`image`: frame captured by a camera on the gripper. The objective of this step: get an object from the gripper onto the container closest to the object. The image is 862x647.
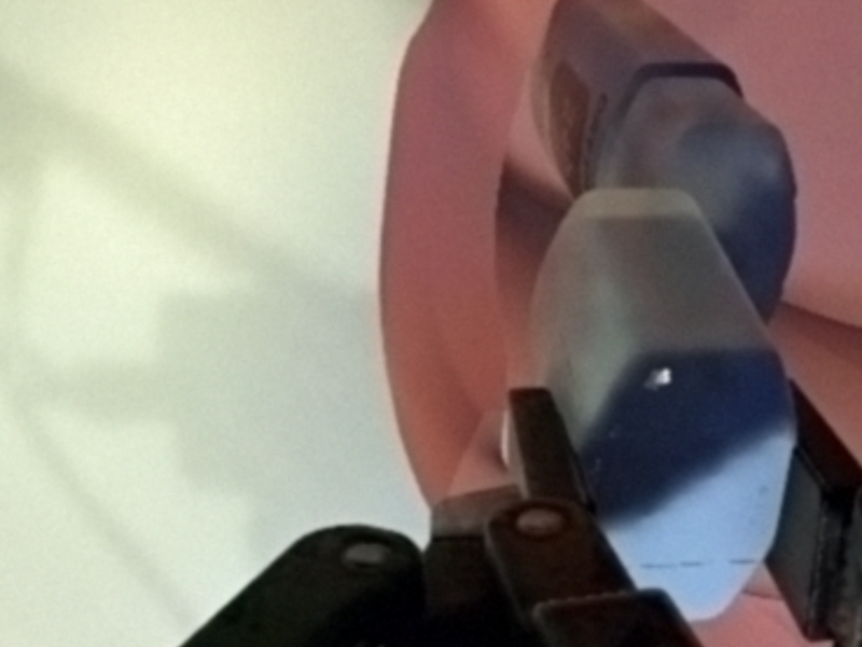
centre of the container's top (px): x=720, y=245
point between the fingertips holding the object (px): x=646, y=447
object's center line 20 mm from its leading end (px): x=647, y=393
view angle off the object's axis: 34°
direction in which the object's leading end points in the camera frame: [-0.04, -0.49, 0.87]
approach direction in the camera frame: [-0.08, -0.40, 0.91]
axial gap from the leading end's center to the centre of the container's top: 3 mm
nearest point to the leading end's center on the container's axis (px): x=726, y=251
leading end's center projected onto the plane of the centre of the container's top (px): x=618, y=311
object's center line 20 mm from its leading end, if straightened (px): x=653, y=381
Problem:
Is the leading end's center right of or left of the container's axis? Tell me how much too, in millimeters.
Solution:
16 mm left
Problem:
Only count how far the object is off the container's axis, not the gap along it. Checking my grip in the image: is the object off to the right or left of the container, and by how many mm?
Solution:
Left, 16 mm
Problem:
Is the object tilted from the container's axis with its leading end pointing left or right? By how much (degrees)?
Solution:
2° right
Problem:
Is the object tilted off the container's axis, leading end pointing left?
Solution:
no
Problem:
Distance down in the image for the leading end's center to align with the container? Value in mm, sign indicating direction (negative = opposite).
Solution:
-11
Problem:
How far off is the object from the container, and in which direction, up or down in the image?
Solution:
11 mm down
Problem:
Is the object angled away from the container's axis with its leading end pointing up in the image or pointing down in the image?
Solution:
up
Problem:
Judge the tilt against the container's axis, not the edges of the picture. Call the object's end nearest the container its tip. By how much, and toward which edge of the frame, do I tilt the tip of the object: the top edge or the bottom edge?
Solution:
5° toward the bottom edge
